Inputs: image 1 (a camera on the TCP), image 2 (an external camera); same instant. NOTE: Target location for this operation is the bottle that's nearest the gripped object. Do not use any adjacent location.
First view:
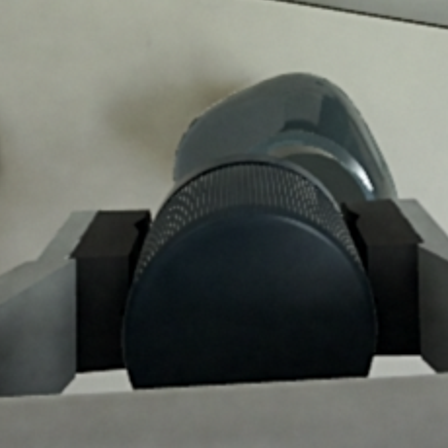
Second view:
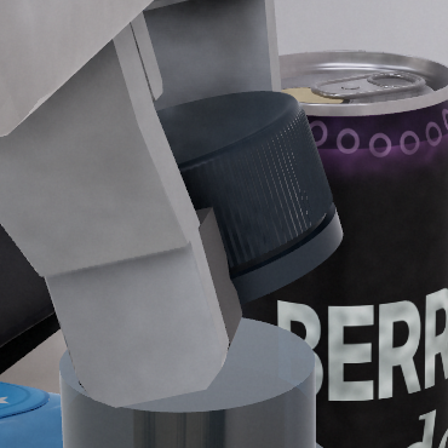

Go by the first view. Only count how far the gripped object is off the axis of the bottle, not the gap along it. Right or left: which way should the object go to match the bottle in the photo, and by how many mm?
Right, 12.9 mm
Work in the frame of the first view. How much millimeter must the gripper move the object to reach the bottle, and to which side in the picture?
12.9 mm to the right
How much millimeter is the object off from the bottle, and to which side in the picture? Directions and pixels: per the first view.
12.9 mm to the left
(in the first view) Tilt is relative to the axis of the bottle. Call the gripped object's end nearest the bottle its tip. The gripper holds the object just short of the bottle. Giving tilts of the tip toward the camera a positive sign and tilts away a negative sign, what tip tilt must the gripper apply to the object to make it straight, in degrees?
-15°
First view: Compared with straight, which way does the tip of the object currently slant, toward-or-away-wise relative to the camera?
Toward the camera
